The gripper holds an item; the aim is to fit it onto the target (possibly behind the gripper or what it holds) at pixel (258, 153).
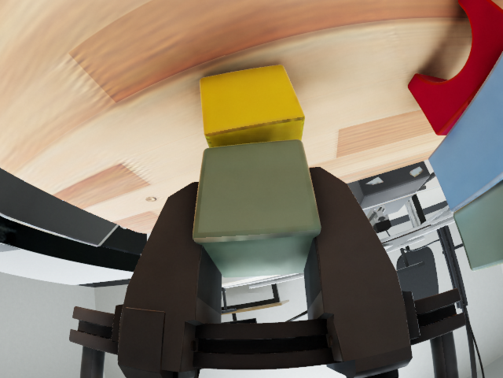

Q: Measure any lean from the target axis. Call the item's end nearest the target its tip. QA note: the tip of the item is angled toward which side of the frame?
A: Right
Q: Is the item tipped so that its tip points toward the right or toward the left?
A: Its tip points toward the right.
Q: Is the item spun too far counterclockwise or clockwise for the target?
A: Counterclockwise
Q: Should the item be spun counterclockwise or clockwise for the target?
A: Clockwise
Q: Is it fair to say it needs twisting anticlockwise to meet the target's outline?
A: No
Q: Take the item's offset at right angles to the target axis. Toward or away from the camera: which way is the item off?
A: Away from the camera
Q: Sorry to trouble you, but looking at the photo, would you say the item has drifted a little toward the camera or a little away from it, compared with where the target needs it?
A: away
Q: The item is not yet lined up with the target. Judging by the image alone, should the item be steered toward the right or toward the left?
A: Toward the right
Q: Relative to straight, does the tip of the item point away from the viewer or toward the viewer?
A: away
